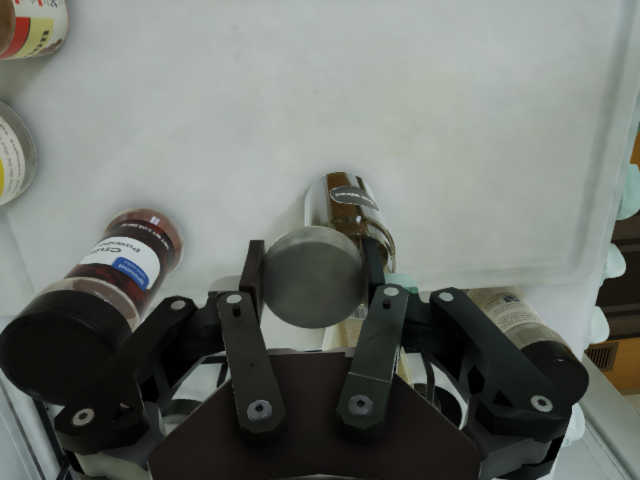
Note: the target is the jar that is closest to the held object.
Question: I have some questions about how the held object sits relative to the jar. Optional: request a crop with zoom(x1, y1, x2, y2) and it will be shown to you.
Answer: zoom(170, 140, 430, 400)
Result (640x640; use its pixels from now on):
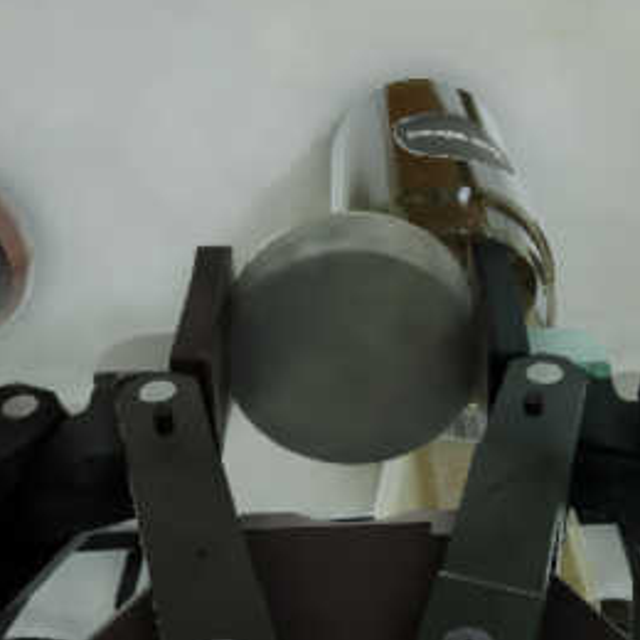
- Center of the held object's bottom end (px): (352, 322)
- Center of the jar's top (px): (450, 318)
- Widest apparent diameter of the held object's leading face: 249 px
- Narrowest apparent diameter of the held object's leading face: 214 px
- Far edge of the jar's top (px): (460, 408)
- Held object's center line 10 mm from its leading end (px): (352, 351)
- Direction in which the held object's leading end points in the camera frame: [-0.01, -0.45, 0.89]
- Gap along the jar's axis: 0.25 cm
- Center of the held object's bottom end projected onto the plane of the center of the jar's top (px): (352, 315)
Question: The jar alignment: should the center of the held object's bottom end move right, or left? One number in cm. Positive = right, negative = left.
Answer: 1.79
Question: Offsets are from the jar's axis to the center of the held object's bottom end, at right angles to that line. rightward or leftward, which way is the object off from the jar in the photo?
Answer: leftward
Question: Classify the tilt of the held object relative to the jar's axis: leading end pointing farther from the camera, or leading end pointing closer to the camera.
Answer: Closer
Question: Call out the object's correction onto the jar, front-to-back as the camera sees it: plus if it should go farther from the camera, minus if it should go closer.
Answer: +3.2 mm
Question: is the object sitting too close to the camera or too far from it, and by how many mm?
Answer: too close to the camera, 3.2 mm
